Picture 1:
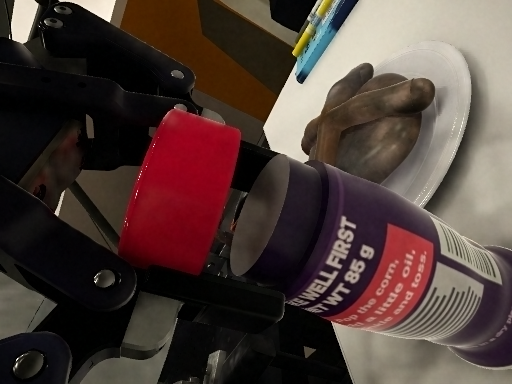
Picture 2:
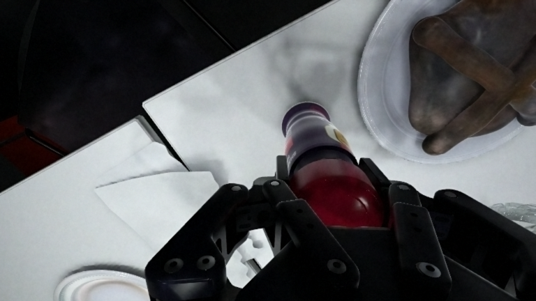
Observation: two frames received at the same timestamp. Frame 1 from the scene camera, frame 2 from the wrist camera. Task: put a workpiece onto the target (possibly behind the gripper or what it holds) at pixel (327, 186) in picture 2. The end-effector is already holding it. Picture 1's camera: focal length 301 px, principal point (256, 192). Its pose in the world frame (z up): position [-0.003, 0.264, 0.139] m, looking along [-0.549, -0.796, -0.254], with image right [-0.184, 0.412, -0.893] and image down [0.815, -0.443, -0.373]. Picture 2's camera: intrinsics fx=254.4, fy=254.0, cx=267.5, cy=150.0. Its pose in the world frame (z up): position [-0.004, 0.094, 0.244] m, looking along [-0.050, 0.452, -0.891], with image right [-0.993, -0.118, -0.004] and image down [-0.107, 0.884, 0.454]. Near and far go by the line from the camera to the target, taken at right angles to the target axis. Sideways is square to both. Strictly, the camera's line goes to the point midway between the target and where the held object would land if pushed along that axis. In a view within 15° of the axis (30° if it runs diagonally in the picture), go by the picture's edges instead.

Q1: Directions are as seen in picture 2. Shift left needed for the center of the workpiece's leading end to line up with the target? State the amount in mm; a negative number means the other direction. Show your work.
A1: Leading end at (327, 198), target at (327, 186)
Gap along the axis ≈ 13.8 mm
Pushed straight on, it lands at (323, 184)
Its miss has a component of 3.3 px left
Scale that way ≈ 1.6 px/mm
Offset = 3.3 / 1.6 = 2.1 mm
=> -2.1
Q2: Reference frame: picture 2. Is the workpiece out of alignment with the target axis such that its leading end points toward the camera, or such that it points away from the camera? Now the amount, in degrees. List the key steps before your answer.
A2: If it were straight, the workpiece would be seen about 39° from end-on
It's seen about 34° from end-on
Its tail end leans 39 - 34 = 5° toward the camera, so its leading end points away from the camera
=> away, 5°
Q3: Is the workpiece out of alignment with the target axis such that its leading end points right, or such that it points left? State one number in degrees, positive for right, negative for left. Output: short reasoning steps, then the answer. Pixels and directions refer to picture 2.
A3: Leading end at (327, 198)
20 mm back along its center line: (334, 219)
If it were straight, that would be at (335, 222)
The difference has a component of 0.0 px right
At about 1.98 px/mm, that's 0.0 / 1.98 = 0.0 mm
Its tail end leans asin(0.0 / 20) = 0° that way
=> 0
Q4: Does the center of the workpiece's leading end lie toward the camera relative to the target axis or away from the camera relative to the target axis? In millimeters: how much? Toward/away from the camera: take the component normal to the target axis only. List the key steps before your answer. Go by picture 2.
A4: Picture 2: leading end at (327, 198), target at (327, 186)
Picture 1: leading end at (213, 206), target at (256, 212)
Let g be the gap along the axis, d the offset away from picture 2's camera, and s the offset to the right in picture 2
s ≈ -2.1 mm
In picture 2 it looks 6.2 mm out along the axis: 0.6 g + 0.8 d + 0.01 s = 6.2
In picture 1 it looks 13.2 mm out along the axis: 0.96 g - 0.15 d + 0.24 s = 13.2
Solving: g = 13.9 mm, d = -2.6 mm
=> toward, 2.6 mm
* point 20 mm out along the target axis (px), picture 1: (199, 189)
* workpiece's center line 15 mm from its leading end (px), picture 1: (166, 192)
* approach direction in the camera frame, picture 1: [0.89, 0.37, 0.25]
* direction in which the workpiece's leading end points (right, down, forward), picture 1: [0.93, 0.30, 0.21]
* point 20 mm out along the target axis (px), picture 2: (334, 207)
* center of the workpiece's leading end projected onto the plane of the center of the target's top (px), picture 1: (253, 222)
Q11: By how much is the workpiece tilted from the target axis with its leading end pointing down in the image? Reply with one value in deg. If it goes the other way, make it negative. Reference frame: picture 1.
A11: -5
